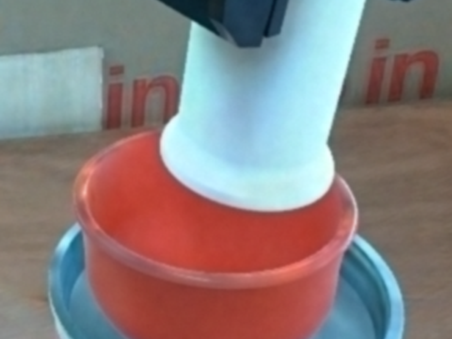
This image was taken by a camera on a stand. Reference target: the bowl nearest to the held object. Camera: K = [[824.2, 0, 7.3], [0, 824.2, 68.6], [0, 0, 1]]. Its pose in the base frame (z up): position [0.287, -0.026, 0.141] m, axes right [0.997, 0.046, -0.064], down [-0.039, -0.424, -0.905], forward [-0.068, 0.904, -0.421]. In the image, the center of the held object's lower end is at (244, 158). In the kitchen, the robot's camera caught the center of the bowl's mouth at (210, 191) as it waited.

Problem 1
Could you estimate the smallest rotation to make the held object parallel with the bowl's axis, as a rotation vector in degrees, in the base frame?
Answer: [-5, -5, 0]
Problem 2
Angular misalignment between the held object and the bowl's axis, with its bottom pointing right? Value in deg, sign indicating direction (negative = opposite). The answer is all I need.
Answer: -6
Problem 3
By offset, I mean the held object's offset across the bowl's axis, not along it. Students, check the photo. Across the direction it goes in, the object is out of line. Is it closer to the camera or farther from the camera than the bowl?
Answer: Farther
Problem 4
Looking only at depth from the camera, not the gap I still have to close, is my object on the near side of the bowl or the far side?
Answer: It's on the far side.
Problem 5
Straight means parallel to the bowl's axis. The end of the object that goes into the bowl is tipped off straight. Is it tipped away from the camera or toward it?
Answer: away
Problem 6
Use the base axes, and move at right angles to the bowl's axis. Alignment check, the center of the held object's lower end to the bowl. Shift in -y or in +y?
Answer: -y
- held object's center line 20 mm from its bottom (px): (264, 58)
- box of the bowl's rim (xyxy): [86, 130, 342, 270]
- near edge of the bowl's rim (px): (203, 270)
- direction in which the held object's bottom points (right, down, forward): [-0.02, 0.87, 0.50]
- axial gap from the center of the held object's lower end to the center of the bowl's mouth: 3 mm
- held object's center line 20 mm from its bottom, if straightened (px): (251, 53)
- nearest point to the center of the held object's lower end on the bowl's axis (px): (210, 176)
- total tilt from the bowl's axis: 7 deg
